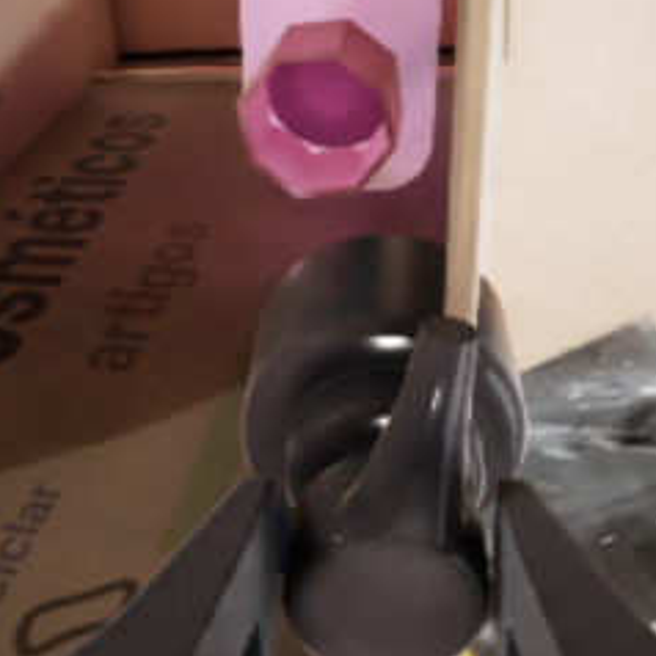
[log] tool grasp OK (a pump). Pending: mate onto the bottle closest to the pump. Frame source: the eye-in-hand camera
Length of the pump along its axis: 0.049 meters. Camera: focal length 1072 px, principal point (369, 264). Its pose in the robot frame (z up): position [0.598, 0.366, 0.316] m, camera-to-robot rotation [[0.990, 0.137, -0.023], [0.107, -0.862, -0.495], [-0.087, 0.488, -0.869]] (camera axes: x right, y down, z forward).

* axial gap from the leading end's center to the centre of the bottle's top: 54.1 mm
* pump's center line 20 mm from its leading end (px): (384, 433)
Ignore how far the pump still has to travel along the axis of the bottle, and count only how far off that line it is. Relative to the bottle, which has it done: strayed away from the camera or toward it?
away
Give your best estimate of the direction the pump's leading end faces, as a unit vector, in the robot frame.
[-0.08, -0.03, -1.00]
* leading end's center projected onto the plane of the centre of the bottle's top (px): (405, 183)
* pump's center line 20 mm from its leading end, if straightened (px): (370, 435)
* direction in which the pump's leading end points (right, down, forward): [0.00, -0.47, 0.88]
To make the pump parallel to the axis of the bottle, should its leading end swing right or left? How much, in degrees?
right, 4.4°
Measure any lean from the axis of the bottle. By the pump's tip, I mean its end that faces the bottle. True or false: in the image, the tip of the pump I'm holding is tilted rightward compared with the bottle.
False
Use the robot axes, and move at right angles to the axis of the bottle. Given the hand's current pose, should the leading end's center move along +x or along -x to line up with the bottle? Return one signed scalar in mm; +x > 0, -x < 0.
-17.3
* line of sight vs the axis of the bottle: 23.4°
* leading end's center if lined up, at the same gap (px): (264, 277)
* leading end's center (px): (383, 346)
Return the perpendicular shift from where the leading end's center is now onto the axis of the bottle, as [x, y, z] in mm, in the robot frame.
[-17.3, 8.5, 0.0]
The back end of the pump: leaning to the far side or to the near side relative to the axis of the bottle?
near side
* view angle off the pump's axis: 32.4°
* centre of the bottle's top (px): (316, 127)
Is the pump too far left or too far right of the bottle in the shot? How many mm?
Right, 18.1 mm
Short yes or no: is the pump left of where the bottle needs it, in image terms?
No
